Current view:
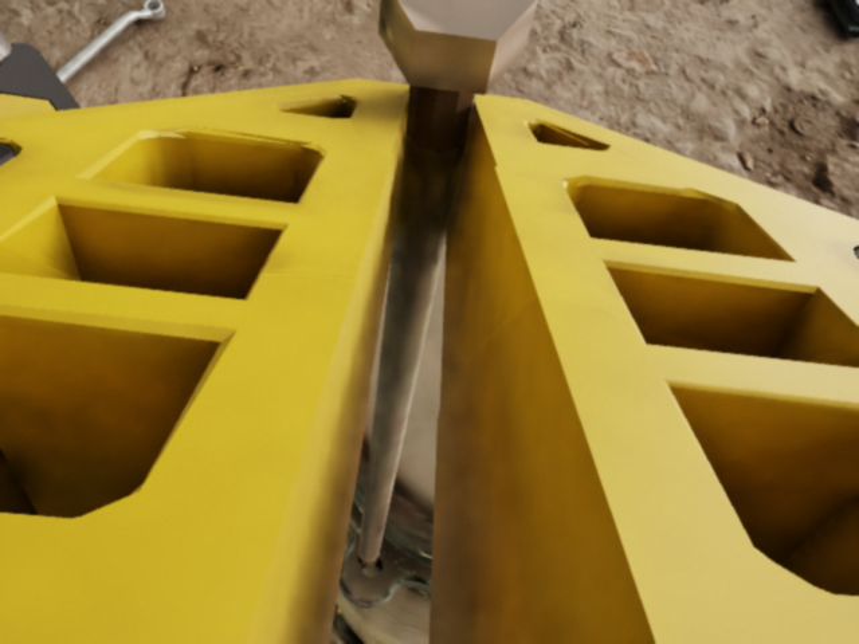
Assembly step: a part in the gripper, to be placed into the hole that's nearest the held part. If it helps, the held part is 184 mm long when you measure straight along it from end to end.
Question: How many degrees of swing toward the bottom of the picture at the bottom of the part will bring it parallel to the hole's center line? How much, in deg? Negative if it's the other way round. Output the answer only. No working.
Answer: 2
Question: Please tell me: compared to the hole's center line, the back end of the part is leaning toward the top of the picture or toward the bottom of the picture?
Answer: Down
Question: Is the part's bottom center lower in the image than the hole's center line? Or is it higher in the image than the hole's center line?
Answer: Lower
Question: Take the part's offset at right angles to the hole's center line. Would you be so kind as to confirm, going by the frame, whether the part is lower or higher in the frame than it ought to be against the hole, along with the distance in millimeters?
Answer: Lower, 1.7 mm
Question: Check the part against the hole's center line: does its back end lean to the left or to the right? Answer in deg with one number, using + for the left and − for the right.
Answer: -1
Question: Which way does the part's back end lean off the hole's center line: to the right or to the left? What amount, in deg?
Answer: 1° right
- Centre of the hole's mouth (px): (372, 566)
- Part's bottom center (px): (367, 558)
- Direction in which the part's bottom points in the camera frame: [-0.10, 0.47, 0.88]
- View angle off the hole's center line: 14°
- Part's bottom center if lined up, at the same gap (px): (374, 552)
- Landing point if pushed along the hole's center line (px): (366, 572)
